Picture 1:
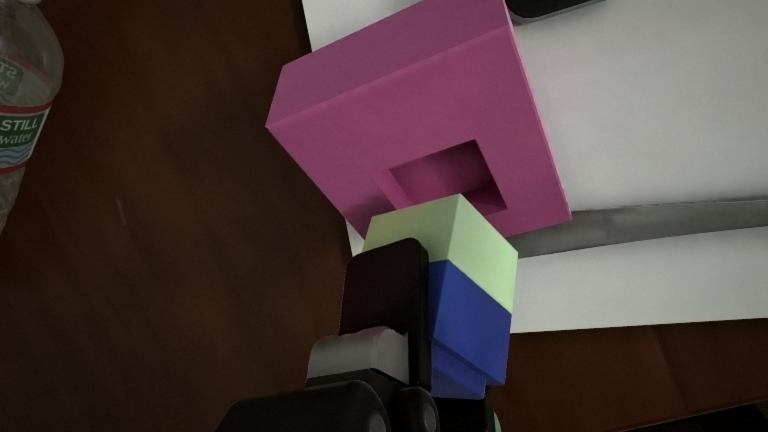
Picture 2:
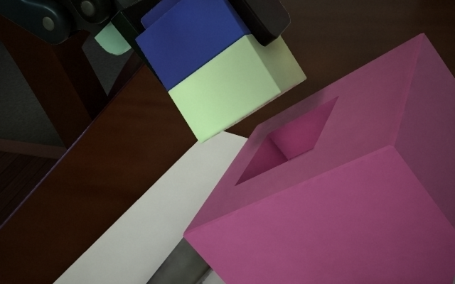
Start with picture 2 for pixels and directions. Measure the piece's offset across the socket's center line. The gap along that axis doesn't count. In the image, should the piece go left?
No

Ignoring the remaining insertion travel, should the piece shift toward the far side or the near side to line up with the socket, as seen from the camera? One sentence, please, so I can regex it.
It should shift toward the near side.

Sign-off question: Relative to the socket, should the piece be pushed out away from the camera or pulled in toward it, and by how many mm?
In toward the camera, 2 mm

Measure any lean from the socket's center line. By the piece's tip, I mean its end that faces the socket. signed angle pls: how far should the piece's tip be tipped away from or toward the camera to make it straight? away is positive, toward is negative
+13°

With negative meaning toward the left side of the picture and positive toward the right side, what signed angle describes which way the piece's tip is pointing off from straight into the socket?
-6°
